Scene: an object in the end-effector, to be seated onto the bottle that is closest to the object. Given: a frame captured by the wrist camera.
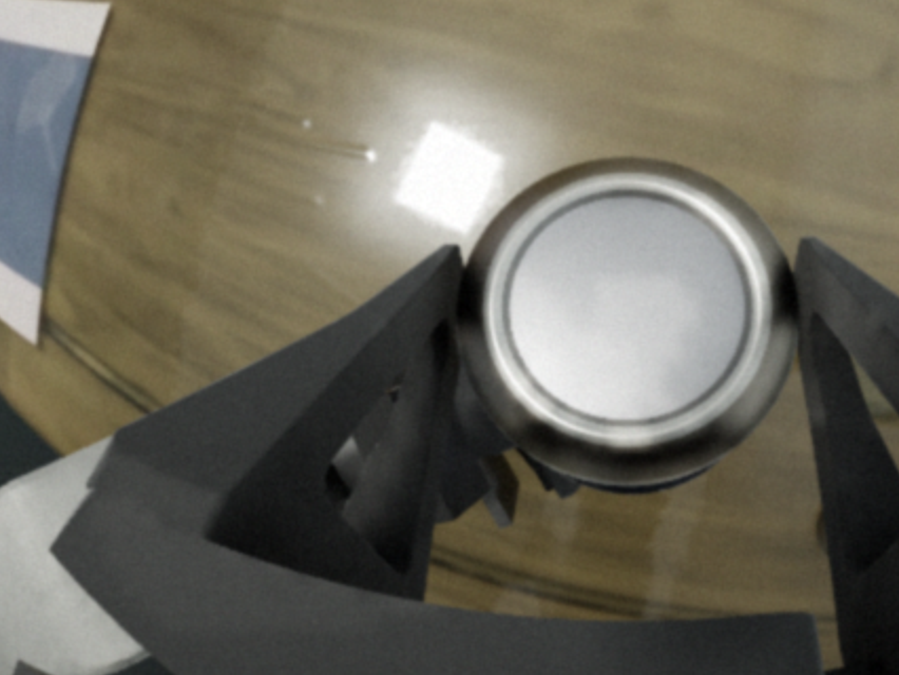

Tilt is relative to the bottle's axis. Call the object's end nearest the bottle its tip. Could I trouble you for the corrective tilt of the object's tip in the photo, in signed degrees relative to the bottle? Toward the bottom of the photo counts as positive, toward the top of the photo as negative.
-17°

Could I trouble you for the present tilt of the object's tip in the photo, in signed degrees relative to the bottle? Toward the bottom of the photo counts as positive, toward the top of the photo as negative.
+17°

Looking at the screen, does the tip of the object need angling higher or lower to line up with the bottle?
Higher

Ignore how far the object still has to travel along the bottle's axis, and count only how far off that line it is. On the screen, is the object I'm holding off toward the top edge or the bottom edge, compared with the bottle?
top

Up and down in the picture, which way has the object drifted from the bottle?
Up
